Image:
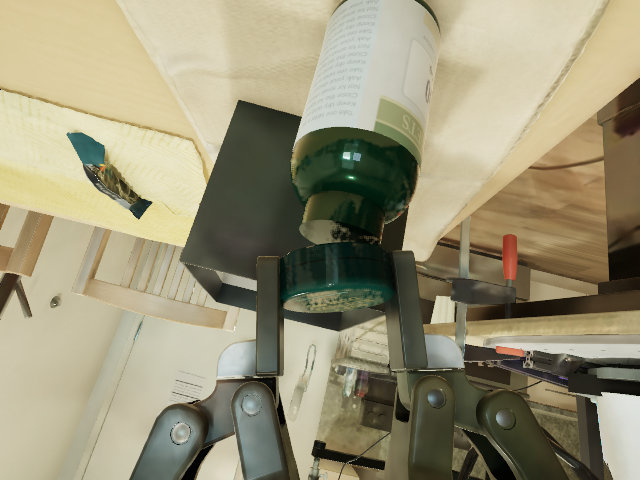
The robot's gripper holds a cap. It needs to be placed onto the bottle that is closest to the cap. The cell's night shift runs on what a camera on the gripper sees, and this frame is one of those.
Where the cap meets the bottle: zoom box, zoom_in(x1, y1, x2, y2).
zoom_in(280, 130, 460, 310)
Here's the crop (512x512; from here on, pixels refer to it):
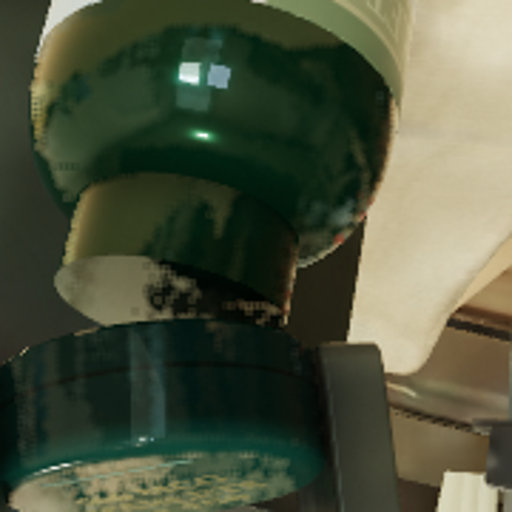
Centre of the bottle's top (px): (168, 307)
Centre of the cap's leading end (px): (151, 375)
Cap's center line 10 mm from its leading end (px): (158, 455)
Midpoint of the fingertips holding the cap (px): (153, 367)
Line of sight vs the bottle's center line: 70°
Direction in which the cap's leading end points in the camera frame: [-0.07, -0.93, 0.36]
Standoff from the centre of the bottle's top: 10.8 mm
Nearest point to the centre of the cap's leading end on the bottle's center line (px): (151, 385)
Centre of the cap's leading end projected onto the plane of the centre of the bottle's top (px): (168, 295)

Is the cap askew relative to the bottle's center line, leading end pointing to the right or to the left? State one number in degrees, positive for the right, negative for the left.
-17

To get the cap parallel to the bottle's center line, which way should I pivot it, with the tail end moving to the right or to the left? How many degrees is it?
Left, 17°

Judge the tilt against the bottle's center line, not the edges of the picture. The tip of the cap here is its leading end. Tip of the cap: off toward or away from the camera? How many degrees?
Away, 2°

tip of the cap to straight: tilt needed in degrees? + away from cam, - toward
-2°

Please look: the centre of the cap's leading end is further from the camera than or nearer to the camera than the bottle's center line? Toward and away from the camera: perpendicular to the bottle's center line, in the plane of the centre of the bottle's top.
Nearer

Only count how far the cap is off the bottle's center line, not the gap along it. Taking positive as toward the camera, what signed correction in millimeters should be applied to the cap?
-4.1 mm
